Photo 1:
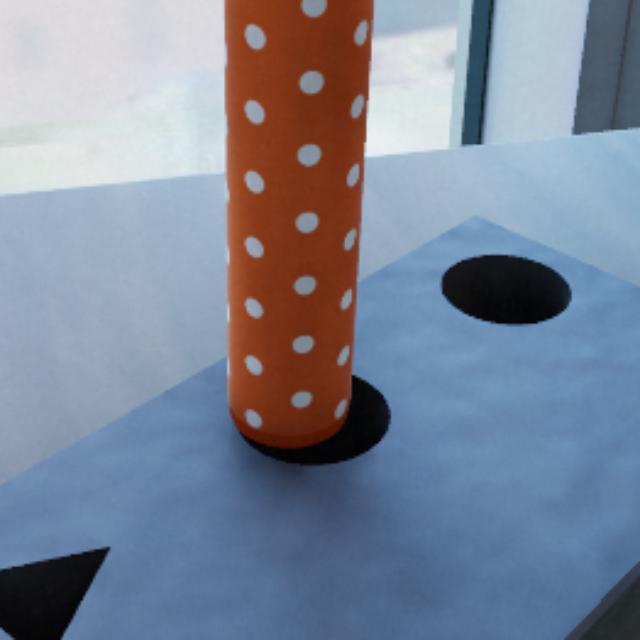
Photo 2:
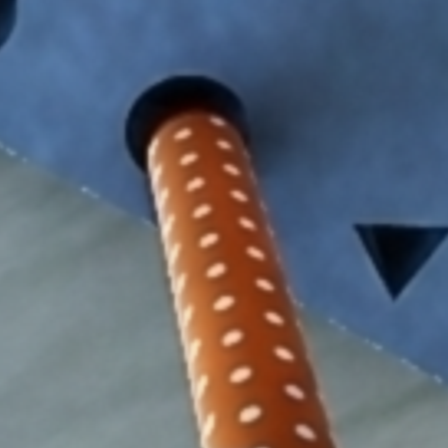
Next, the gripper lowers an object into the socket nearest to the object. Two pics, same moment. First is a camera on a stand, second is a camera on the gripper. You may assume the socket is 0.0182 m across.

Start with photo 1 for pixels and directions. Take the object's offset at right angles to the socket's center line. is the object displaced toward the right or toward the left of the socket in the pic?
toward the left

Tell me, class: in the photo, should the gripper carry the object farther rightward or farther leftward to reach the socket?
It should carry it farther rightward.

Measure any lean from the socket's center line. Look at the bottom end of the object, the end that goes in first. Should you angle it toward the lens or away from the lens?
toward

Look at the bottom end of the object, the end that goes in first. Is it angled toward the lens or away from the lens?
away
